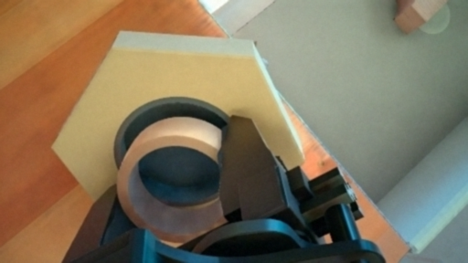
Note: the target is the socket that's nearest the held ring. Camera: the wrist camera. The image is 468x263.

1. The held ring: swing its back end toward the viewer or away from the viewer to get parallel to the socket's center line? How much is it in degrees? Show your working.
If it were straight, the held ring would be seen about 35° from end-on
It's seen about 30° from end-on
Its back end leans 35 - 30 = 5° toward the viewer, so its leading end points away from the viewer
Answer: away, 5°
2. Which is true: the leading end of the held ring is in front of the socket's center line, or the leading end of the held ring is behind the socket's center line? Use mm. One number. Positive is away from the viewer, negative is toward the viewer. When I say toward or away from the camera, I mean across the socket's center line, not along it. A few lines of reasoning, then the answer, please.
Leading end at (185, 169), socket at (180, 155)
Gap along the axis ≈ 5.2 mm
Pushed straight in, it lands at (185, 161)
Its miss has a component of 5.3 px away from the viewer
Scale that way ≈ 2.34 px/mm
Offset = 5.3 / 2.34 = 2.3 mm
Answer: 2.3
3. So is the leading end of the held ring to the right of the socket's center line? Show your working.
Leading end at (185, 169), socket at (180, 155)
Gap along the axis ≈ 5.2 mm
Pushed straight in, it lands at (185, 161)
Its miss has a component of 6.1 px to the right
Scale that way ≈ 2.84 px/mm
Offset = 6.1 / 2.84 = 2.1 mm
Answer: yes
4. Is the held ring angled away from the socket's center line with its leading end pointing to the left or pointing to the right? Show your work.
Leading end at (185, 169)
10 mm back along its center line: (181, 184)
If it were straight, that would be at (183, 187)
The difference has a component of 2.7 px to the left
At about 3.06 px/mm, that's 2.7 / 3.06 = 0.9 mm
Its back end leans asin(0.9 / 10) = 5° that way, so its leading end points to the right
Answer: right
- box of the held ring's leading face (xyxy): [127, 116, 243, 218]
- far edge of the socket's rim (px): (175, 201)
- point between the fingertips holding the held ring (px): (184, 170)
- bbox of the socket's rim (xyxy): [120, 102, 239, 201]
